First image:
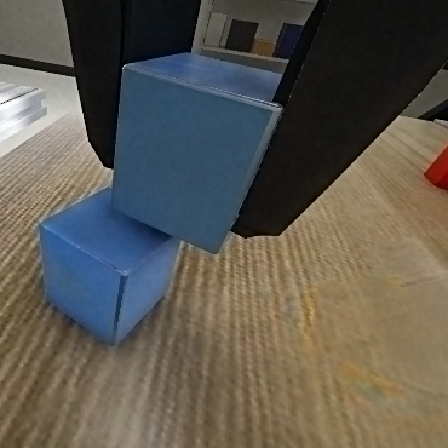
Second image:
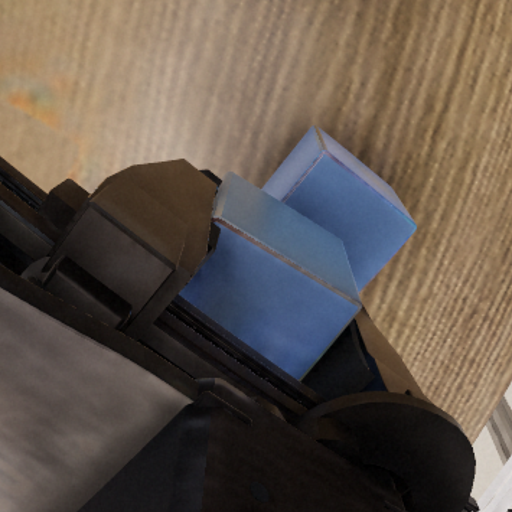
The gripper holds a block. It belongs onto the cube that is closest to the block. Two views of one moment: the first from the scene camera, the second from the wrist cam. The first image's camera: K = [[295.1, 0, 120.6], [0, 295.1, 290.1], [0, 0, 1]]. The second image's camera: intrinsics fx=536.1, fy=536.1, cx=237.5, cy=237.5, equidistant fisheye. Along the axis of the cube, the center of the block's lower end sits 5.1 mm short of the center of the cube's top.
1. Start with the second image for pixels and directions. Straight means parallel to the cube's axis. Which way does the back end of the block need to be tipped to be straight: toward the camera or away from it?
The back end needs to be tipped away from the camera.
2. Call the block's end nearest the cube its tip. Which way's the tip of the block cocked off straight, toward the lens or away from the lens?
Away
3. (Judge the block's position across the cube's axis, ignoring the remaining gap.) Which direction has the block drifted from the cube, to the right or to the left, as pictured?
It has drifted to the left.
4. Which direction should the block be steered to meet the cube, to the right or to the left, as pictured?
It should be steered to the right.
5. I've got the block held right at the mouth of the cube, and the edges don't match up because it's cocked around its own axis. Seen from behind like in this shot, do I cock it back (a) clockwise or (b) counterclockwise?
a
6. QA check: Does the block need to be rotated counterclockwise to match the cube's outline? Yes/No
No
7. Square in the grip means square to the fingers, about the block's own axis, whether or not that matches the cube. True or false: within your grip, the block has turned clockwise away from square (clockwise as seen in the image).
False
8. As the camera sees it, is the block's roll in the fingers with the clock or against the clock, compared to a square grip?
against the clock
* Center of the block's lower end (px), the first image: (184, 207)
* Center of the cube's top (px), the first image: (114, 222)
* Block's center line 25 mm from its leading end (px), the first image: (217, 99)
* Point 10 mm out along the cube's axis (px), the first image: (118, 186)
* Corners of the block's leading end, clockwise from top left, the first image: (108, 209), (160, 170), (252, 205), (219, 258)
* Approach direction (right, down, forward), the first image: [-0.11, 0.70, 0.70]
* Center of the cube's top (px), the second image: (331, 240)
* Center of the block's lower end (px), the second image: (248, 258)
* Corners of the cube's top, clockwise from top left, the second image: (323, 147), (423, 228), (336, 321), (237, 252)
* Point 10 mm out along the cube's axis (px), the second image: (336, 259)
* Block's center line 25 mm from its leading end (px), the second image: (242, 314)
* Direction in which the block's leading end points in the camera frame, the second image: [0.06, -0.36, 0.93]
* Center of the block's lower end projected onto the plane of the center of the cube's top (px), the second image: (249, 248)
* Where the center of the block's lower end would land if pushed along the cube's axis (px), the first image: (180, 223)
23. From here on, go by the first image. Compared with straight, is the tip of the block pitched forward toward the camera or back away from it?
The tip is pitched back away from the camera.
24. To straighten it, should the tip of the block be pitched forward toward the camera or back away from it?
The tip should be pitched forward toward the camera.
